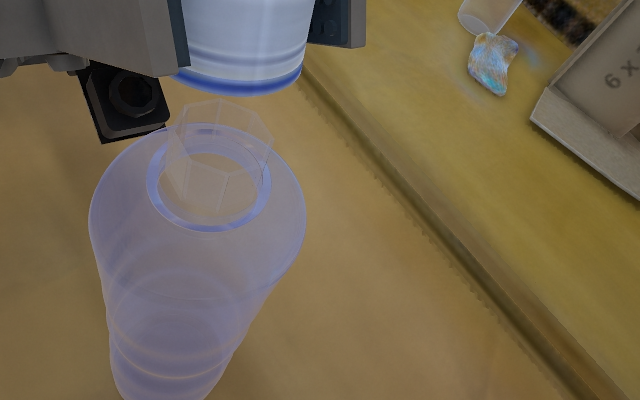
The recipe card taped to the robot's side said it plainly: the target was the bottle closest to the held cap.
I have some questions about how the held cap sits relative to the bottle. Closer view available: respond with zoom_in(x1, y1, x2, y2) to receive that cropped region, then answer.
zoom_in(60, 0, 370, 310)
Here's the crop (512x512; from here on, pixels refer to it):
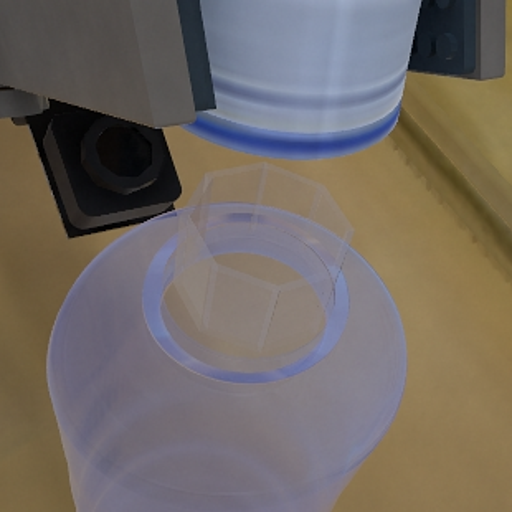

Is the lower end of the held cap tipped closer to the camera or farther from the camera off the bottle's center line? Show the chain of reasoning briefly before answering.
Lower end at [275, 89]
10 mm back along its center line: [282, 16]
If it were straight, that would be at [289, 24]
The difference has a component of 6.7 px farther from the camera
At about 4.55 px/mm, that's 6.7 / 4.55 = 1.5 mm
Its top leans asin(1.5 / 10) = 9° that way, so its lower end points closer to the camera
So: Closer

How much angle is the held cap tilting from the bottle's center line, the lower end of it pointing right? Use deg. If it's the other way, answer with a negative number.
6

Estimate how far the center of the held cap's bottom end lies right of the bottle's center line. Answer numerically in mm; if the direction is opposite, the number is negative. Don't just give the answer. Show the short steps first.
Lower end at [275, 89], bottle at [272, 223]
Gap along the axis ≈ 26.1 mm
Pushed straight on, it lands at [249, 218]
Its miss has a component of 23.5 px left
Scale that way ≈ 6.31 px/mm
Offset = 23.5 / 6.31 = 3.7 mm
So: -3.7
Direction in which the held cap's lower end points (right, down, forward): [-0.23, 0.68, 0.69]
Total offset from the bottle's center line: 3.7 mm
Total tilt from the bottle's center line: 11°
